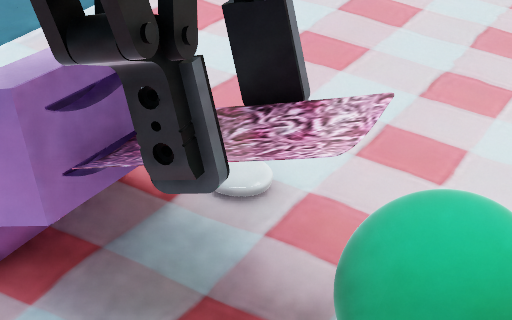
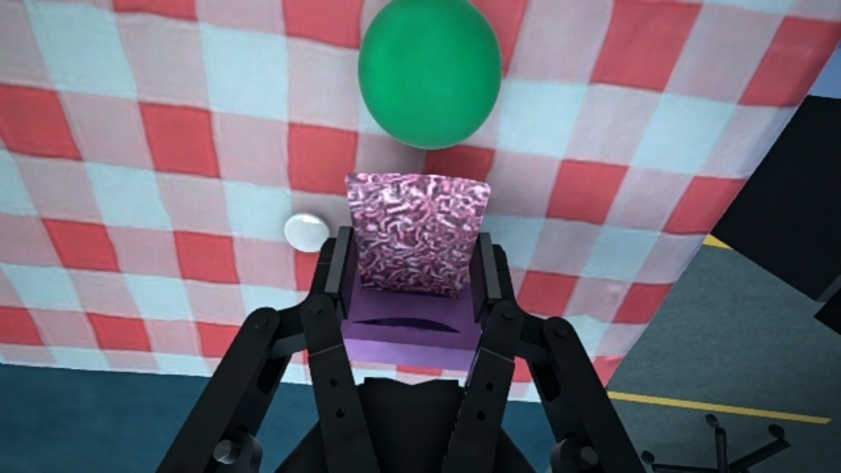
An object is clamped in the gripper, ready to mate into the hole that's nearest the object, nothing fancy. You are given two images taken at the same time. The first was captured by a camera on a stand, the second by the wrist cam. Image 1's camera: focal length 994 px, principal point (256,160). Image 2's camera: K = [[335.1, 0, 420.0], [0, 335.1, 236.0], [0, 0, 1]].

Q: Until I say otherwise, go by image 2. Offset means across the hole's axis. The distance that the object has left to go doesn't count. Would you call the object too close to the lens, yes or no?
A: Yes

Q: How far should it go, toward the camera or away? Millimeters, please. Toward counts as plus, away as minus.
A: -2.6 mm

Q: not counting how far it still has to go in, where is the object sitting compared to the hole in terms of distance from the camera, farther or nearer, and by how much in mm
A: nearer, 2.6 mm
